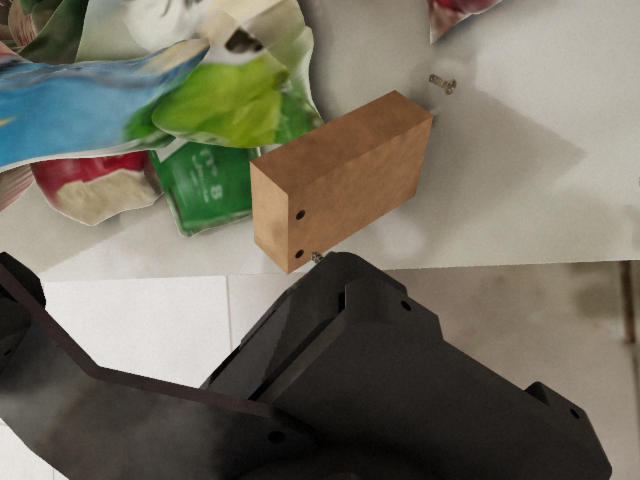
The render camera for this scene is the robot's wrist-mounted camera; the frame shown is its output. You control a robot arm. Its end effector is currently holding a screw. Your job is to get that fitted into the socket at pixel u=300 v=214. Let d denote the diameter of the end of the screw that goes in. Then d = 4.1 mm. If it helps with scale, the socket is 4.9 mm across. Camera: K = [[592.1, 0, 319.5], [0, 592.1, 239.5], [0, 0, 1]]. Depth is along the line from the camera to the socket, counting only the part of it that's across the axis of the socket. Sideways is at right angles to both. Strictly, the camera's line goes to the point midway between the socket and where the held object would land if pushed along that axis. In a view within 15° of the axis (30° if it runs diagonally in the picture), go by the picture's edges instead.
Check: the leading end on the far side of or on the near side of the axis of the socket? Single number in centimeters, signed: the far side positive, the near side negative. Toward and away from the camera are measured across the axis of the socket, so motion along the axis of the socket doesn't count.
-1.21

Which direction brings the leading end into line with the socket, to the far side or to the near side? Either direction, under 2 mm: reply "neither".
Far side
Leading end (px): (312, 253)
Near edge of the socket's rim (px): (298, 212)
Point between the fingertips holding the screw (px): (336, 270)
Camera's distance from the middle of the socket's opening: 24.1 cm
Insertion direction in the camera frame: [-0.65, -0.59, 0.49]
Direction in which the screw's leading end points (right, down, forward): [-0.68, -0.59, 0.43]
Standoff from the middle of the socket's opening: 2.24 cm
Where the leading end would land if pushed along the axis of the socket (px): (274, 218)
